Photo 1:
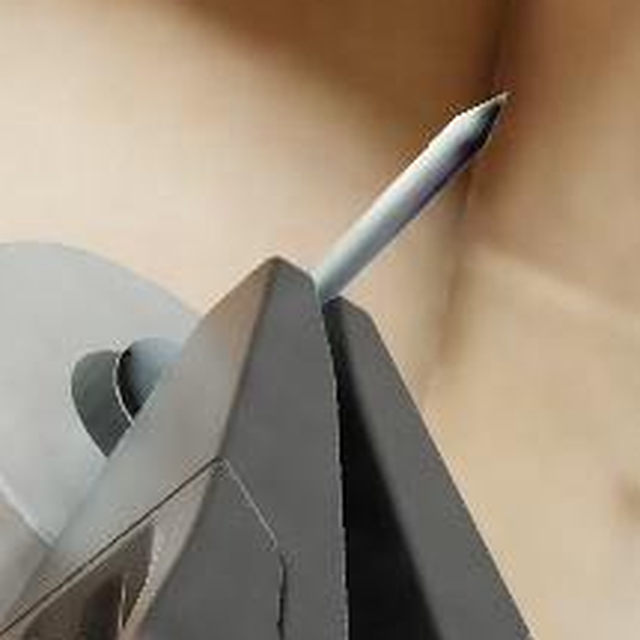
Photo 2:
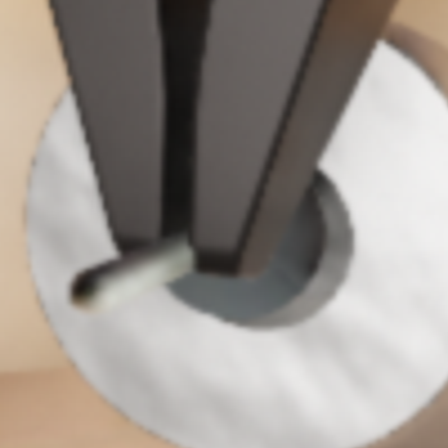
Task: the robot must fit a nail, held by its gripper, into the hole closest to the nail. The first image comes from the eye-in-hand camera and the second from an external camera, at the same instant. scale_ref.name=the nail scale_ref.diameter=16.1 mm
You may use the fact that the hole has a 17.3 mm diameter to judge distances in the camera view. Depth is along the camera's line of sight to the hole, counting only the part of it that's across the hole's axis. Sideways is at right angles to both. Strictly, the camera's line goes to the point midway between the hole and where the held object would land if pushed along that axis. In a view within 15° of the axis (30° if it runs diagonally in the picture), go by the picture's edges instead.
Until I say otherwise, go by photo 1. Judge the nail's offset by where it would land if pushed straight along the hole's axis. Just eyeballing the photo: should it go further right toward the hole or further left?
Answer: It should go further left.
